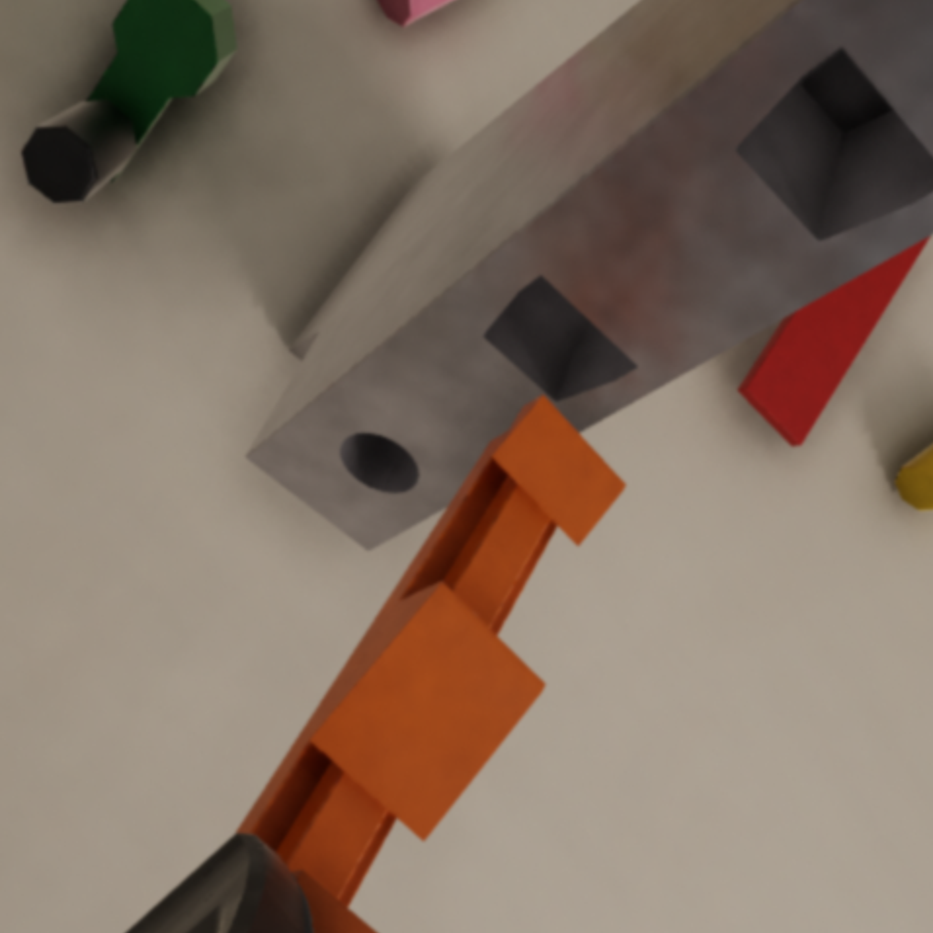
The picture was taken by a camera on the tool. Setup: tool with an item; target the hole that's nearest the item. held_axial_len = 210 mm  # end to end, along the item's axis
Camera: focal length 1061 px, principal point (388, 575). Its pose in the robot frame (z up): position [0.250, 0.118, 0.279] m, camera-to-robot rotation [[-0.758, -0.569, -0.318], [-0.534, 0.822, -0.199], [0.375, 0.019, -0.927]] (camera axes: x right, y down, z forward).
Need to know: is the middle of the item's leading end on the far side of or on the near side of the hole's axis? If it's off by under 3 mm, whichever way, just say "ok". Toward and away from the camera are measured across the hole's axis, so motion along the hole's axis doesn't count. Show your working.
Leading end at (552, 458), hole at (553, 346)
Gap along the axis ≈ 12.6 mm
Pushed straight in, it lands at (572, 404)
Its miss has a component of 47.9 px to the far side
Scale that way ≈ 4.49 px/mm
Offset = 47.9 / 4.49 = 10.7 mm
Final answer: Far side
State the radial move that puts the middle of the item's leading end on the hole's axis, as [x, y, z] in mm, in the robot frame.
[10.6, -2.4, 6.0]
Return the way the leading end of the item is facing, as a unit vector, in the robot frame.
[-0.14, -0.91, -0.38]
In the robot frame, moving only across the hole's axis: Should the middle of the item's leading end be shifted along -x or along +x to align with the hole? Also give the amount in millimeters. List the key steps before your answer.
Move right ≈ -6.4 mm, along [-0.88, -0.18, 0.43]
Move to the far side ≈ -10.7 mm, along [-0.47, 0.33, -0.82]
x: -6.4 × -0.88 + -10.7 × -0.47 = 10.7 mm
Final answer: +x, 10.7 mm
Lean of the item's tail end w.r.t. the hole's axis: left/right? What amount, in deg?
Left, 7 degrees
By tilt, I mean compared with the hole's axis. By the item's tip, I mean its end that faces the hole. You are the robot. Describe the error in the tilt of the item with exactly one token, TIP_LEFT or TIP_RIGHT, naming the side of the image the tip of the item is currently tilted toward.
TIP_RIGHT
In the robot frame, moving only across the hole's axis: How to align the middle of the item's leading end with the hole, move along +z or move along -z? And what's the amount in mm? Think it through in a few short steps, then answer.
Move right ≈ -6.4 mm, along [-0.88, -0.18, 0.43]
Move to the far side ≈ -10.7 mm, along [-0.47, 0.33, -0.82]
z: -6.4 × 0.43 + -10.7 × -0.82 = 6.0 mm
Final answer: +z, 6.0 mm
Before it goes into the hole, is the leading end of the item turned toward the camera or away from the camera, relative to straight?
away
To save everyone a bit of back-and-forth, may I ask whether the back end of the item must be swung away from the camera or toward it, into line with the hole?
Away
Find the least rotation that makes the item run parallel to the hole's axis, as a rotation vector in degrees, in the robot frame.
[0, -3, 7]
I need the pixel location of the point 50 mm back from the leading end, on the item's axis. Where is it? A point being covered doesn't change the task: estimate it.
(417, 688)
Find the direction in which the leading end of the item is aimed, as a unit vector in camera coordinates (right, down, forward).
[0.45, -0.68, 0.58]
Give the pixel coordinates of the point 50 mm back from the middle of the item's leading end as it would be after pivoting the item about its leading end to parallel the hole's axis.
(453, 718)
